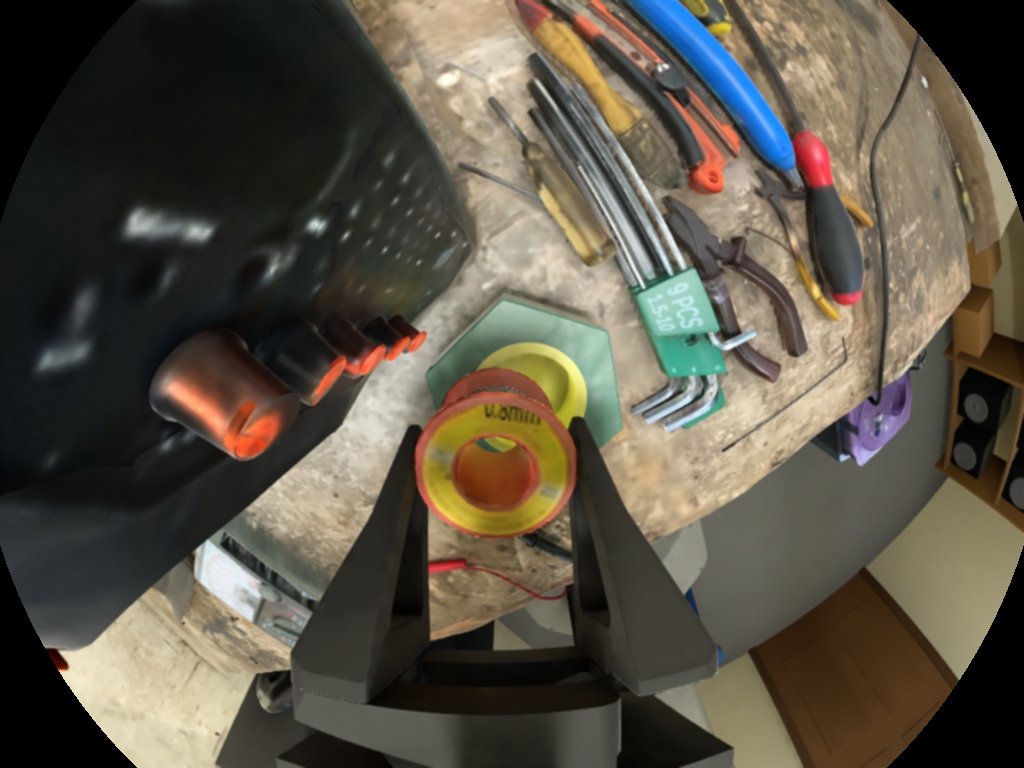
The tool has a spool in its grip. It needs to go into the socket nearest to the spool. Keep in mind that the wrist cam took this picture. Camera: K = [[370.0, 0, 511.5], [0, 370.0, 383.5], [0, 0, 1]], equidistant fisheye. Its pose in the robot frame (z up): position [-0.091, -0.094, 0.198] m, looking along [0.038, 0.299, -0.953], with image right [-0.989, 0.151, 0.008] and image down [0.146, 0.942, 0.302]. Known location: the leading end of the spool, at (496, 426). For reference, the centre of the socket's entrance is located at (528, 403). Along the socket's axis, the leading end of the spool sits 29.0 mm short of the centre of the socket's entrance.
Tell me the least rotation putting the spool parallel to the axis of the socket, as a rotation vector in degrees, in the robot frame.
[-6, 1, 0]

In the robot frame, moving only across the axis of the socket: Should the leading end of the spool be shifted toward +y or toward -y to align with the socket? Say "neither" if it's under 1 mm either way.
+y

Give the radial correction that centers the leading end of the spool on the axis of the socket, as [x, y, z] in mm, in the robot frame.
[-13.5, 3.4, 0.0]

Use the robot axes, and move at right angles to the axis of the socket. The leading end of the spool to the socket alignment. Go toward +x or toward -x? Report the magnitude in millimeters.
13.5 mm -x

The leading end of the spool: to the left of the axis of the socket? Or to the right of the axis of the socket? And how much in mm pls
13.8 mm left

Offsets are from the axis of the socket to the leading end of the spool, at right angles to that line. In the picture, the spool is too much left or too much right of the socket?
Too much left

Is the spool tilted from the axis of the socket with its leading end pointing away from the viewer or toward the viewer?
Away

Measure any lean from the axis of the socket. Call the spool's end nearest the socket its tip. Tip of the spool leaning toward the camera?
No
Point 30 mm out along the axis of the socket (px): (531, 430)
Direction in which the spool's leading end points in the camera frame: [-0.02, -0.20, 0.98]
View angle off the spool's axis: 18°
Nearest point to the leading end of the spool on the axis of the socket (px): (531, 429)
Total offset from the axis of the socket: 13.9 mm
